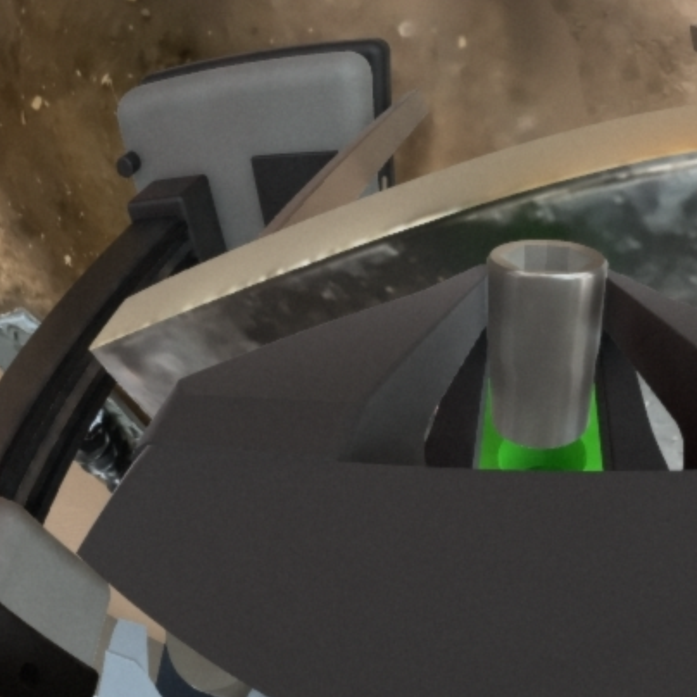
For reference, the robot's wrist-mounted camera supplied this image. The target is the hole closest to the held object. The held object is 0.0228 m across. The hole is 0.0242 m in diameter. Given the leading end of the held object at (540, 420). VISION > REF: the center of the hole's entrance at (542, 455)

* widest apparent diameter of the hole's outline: 89 px
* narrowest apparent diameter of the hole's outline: 73 px
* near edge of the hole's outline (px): (543, 493)
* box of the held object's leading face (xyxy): [490, 393, 589, 451]
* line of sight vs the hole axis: 35°
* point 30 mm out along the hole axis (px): (540, 379)
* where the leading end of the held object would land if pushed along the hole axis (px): (542, 480)
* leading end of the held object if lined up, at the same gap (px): (540, 393)

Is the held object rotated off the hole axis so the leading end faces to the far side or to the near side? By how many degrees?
near side, 15°

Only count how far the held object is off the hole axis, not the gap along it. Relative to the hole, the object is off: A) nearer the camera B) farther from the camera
A

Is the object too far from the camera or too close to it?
Too close to the camera, by 8.1 mm.

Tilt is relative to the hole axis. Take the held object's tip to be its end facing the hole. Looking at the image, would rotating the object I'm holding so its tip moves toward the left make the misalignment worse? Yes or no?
Yes

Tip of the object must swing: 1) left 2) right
2
